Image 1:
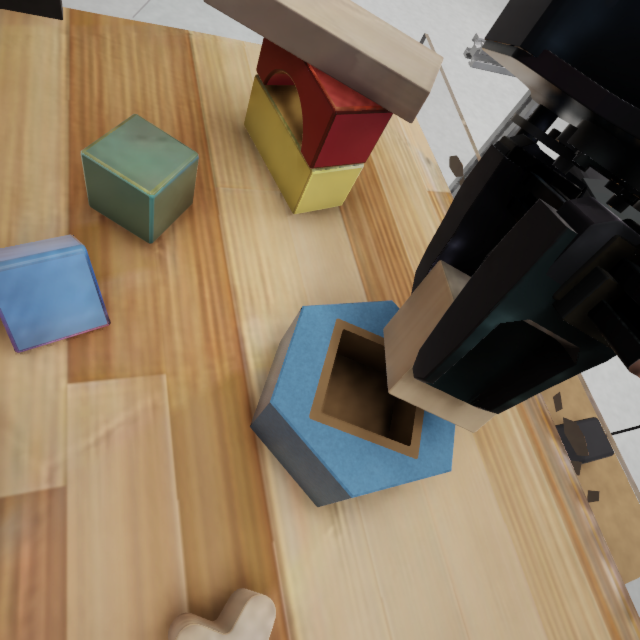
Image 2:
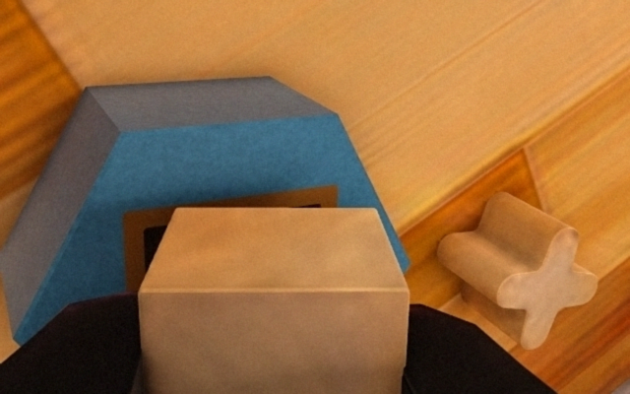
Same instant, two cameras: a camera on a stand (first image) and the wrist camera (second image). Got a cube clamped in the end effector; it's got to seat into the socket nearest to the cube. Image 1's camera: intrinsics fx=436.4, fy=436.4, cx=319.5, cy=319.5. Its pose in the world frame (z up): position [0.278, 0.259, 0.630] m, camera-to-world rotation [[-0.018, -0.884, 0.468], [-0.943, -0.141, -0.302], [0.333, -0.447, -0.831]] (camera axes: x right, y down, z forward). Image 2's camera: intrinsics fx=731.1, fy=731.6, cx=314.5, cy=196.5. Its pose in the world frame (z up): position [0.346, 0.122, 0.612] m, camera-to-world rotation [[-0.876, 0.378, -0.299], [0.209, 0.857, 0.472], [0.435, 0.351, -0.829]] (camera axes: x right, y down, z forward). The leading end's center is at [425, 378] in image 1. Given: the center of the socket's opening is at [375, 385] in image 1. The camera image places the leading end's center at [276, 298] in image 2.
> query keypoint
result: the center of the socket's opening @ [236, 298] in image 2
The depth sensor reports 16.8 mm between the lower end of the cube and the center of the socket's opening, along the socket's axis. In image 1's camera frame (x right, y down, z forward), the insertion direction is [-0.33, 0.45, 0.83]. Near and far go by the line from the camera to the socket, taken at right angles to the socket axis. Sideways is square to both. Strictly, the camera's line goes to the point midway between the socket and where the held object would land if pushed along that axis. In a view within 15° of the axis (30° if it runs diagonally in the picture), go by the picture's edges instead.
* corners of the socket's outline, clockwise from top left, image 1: [343, 328], [422, 362], [410, 446], [320, 412]
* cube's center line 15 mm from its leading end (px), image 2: [275, 346]
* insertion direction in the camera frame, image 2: [-0.43, -0.35, 0.83]
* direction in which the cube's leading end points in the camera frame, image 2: [-0.04, -0.29, 0.96]
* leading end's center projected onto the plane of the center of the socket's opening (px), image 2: [237, 252]
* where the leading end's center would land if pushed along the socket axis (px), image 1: [398, 395]

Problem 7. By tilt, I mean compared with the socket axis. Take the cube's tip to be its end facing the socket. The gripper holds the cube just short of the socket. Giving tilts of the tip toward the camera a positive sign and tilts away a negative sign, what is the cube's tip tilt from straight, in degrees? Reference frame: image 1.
+21.6°

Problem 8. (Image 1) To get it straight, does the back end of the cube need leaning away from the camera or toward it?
Toward the camera

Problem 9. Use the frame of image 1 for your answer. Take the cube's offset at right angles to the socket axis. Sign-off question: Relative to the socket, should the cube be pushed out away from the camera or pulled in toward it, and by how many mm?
In toward the camera, 5.4 mm

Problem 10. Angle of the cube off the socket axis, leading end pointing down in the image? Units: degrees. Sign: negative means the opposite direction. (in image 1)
10.6

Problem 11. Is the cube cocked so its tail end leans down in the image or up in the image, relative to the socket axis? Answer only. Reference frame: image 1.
up

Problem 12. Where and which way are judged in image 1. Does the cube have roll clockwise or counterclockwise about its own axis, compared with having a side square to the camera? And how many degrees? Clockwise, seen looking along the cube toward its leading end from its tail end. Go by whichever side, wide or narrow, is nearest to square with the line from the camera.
33.2° counterclockwise

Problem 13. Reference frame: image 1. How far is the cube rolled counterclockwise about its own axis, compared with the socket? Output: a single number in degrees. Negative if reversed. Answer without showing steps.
0.5
